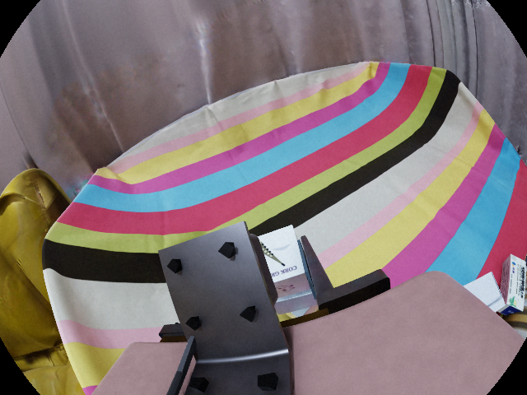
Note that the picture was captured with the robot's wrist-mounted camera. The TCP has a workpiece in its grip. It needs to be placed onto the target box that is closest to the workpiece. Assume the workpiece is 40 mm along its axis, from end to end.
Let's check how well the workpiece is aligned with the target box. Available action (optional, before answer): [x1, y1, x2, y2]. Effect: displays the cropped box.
[240, 220, 350, 330]
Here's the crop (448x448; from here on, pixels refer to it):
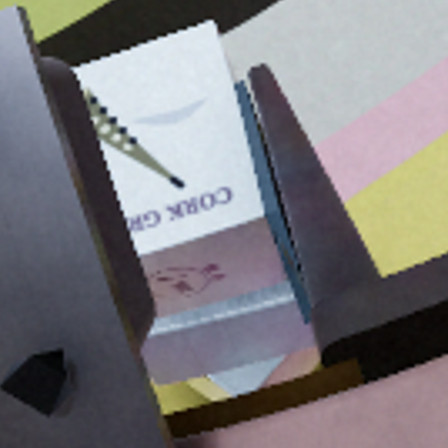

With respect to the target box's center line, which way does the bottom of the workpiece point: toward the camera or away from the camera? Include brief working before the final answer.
If it were straight, the workpiece would be seen about 30° from end-on
It's seen about 24° from end-on
Its back end leans 30 - 24 = 6° toward the camera, so its bottom points away from the camera
Answer: away

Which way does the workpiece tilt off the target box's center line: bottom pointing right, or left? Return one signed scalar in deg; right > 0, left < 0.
+6

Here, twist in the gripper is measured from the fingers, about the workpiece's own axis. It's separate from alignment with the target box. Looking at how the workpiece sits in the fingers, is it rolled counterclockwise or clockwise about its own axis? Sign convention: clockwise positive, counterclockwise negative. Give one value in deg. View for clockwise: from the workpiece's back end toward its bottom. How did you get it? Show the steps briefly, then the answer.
Across its bottom, its midline runs from (101, 245) to (277, 190)
Square in the fingers, that would run from (101, 246) to (277, 190)
So it's rolled about 0°
Answer: 0

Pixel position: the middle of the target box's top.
(194, 228)

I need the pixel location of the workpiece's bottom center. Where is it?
(188, 219)

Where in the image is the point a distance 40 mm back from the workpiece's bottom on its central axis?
(131, 142)

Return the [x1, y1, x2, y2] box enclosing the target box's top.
[94, 122, 311, 342]

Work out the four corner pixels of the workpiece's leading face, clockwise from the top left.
(87, 167), (253, 112), (304, 275), (117, 330)

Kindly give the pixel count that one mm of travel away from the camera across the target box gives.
3.9

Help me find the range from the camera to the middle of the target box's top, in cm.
18.4 cm

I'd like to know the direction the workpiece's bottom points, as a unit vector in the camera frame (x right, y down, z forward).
[0.33, 0.63, 0.70]

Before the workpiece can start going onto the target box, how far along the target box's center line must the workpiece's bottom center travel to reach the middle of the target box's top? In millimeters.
5.2 mm

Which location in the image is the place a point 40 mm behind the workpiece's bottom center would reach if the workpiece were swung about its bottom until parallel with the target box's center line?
(145, 112)

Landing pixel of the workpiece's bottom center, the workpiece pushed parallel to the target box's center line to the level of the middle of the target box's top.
(193, 230)

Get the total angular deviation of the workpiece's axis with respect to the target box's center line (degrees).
9°
